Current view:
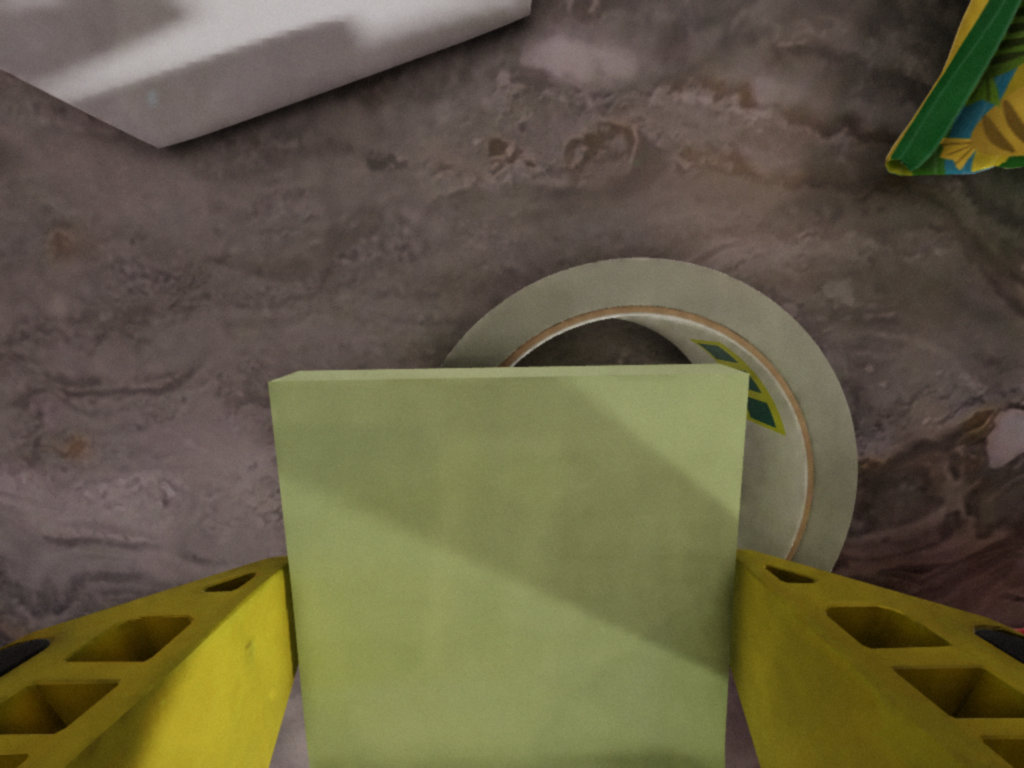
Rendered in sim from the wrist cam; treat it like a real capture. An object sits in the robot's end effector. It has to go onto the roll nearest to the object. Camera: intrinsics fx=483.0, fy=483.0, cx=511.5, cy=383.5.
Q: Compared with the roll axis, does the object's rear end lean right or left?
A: left
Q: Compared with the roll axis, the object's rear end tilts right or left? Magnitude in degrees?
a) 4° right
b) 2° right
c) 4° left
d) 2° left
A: d
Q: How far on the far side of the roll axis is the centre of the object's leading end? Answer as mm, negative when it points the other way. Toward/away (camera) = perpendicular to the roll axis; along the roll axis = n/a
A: 0
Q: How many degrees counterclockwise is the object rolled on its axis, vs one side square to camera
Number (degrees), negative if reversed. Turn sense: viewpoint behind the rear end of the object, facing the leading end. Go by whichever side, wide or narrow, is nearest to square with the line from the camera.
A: 1
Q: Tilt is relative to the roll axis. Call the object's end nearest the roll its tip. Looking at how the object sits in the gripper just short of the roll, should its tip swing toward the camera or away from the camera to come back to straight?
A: Its tip should swing 3° away from the camera.
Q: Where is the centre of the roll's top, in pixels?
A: [632, 489]
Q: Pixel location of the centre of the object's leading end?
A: [512, 558]
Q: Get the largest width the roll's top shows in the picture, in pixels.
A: 456 px
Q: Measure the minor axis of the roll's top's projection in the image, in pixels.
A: 432 px
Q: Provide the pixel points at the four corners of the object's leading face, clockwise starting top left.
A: [297, 370], [720, 363], [698, 720], [333, 724]
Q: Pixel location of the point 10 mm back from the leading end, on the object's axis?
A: [512, 589]
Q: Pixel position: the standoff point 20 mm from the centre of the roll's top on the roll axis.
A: [661, 529]
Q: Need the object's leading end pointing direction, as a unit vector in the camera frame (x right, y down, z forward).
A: [0.00, -0.19, 0.98]
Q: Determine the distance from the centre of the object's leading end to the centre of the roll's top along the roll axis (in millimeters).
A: 13 mm
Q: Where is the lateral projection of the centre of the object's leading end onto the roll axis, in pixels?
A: [649, 513]
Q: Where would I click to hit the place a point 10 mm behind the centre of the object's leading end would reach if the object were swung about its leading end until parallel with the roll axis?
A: [512, 586]
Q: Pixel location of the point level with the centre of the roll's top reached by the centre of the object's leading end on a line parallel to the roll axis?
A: [511, 529]
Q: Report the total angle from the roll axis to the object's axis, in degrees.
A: 3°
